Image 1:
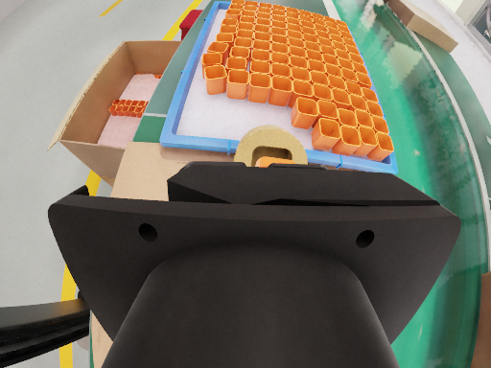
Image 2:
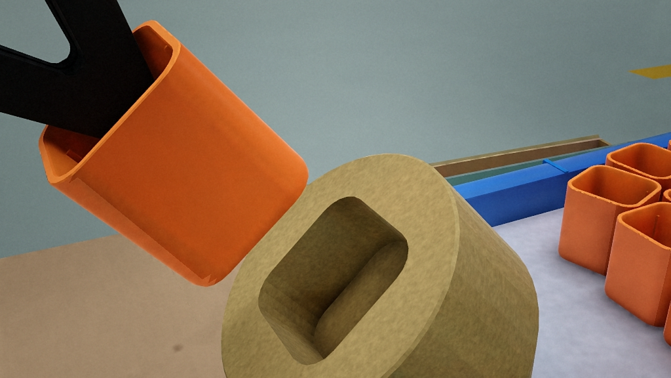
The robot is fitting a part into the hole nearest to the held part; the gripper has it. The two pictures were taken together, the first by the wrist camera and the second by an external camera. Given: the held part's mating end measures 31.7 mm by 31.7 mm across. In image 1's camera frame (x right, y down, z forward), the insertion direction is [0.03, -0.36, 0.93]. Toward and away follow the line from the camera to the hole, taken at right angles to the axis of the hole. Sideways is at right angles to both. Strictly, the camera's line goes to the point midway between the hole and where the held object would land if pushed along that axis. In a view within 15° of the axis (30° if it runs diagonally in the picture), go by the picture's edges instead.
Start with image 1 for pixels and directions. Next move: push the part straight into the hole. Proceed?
Yes. It's lined up and straight, so guide it straight in.
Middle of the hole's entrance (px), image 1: (271, 166)
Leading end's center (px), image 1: (274, 177)
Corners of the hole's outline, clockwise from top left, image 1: (253, 144), (293, 149), (287, 187), (249, 182)
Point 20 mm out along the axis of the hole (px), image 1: (273, 173)
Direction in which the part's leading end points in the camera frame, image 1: [0.05, -0.34, 0.94]
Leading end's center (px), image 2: (239, 207)
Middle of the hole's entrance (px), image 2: (328, 275)
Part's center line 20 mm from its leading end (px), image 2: (166, 147)
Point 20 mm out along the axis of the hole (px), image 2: (268, 228)
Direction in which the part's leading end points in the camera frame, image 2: [0.61, 0.57, 0.55]
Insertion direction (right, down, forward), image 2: [0.61, 0.55, 0.57]
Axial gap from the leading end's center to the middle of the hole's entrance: 29.1 mm
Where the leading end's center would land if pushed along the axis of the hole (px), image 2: (328, 277)
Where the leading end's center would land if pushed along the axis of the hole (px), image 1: (271, 166)
